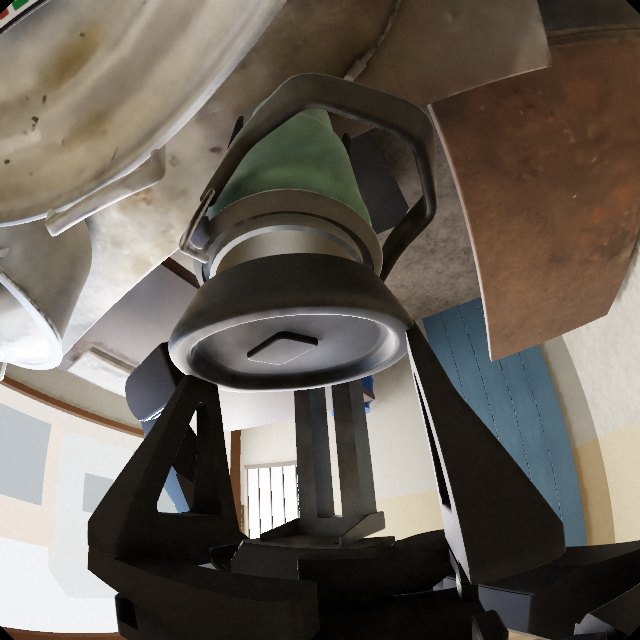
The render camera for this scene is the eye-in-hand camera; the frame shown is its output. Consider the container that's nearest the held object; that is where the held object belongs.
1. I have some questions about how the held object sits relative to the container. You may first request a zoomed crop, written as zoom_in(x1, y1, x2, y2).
zoom_in(140, 140, 410, 410)
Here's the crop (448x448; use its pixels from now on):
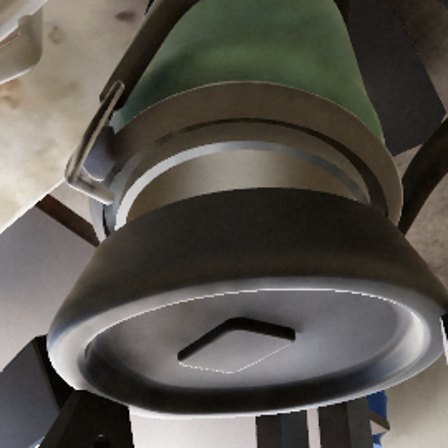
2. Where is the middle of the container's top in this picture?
(245, 244)
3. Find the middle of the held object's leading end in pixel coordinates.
(244, 291)
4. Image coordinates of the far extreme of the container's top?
(245, 314)
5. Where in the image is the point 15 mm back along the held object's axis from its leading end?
(248, 353)
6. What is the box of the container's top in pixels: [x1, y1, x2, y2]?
[114, 143, 374, 313]
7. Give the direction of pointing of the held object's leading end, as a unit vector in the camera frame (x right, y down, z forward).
[-0.11, -0.89, 0.43]
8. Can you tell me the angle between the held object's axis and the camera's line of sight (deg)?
63 deg
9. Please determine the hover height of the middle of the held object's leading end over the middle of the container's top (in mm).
20.0 mm
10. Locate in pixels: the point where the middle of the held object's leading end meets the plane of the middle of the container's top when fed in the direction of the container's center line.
(243, 227)
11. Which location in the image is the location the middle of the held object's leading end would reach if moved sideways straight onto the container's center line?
(245, 308)
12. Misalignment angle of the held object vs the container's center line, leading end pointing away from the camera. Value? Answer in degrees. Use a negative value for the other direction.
-7
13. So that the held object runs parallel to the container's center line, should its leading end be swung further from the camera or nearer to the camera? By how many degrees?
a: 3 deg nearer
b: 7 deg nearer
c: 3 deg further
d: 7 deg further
d
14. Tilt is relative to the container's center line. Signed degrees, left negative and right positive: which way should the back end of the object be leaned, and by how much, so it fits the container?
-3°
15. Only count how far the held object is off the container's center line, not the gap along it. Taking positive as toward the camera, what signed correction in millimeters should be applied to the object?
-7.0 mm
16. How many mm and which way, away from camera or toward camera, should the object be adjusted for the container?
7.0 mm away from the camera.
